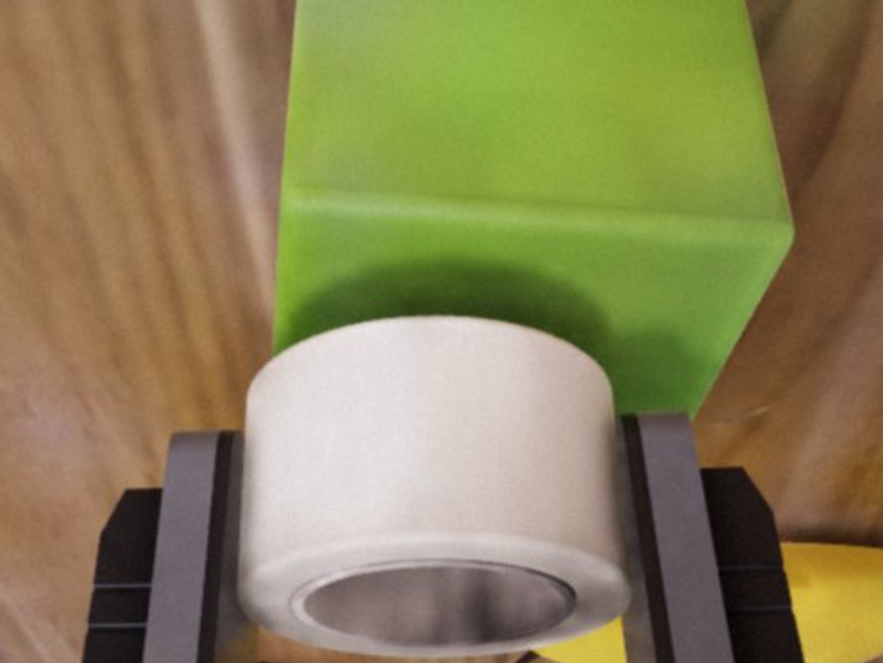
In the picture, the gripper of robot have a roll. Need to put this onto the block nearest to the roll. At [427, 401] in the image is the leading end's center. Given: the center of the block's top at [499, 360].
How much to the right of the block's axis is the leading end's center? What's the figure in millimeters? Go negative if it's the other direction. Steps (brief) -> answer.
Leading end at [427, 401], block at [499, 360]
Gap along the axis ≈ 11.9 mm
Pushed straight on, it lands at [427, 313]
Its miss has a component of 70.9 px to the left
Scale that way ≈ 8.52 px/mm
Offset = 70.9 / 8.52 = 8.3 mm
So: -8.3

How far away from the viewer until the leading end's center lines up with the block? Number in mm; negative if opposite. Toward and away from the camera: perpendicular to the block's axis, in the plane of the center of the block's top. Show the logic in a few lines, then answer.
Leading end at [427, 401], block at [499, 360]
Gap along the axis ≈ 11.9 mm
Pushed straight on, it lands at [427, 313]
Its miss has a component of 48.4 px toward the viewer
Scale that way ≈ 4.76 px/mm
Offset = 48.4 / 4.76 = 10.2 mm
So: 10.2

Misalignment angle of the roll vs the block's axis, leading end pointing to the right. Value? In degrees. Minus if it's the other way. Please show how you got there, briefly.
Leading end at [427, 401]
20 mm back along its center line: [432, 579]
If it were straight, that would be at [428, 571]
The difference has a component of 3.3 px to the right
At about 9.88 px/mm, that's 3.3 / 9.88 = 0.3 mm
Its back end leans asin(0.3 / 20) = 1° that way, so its leading end points to the left
So: -1

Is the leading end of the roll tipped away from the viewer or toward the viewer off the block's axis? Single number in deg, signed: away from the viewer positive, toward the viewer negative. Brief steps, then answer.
If it were straight, the roll would be seen about 59° from end-on
It's seen about 64° from end-on
Its back end leans 64 - 59 = 5° away from the viewer, so its leading end points toward the viewer
So: -5
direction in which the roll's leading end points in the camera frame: [0.01, -0.86, 0.50]
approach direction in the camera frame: [0.04, -0.81, 0.59]
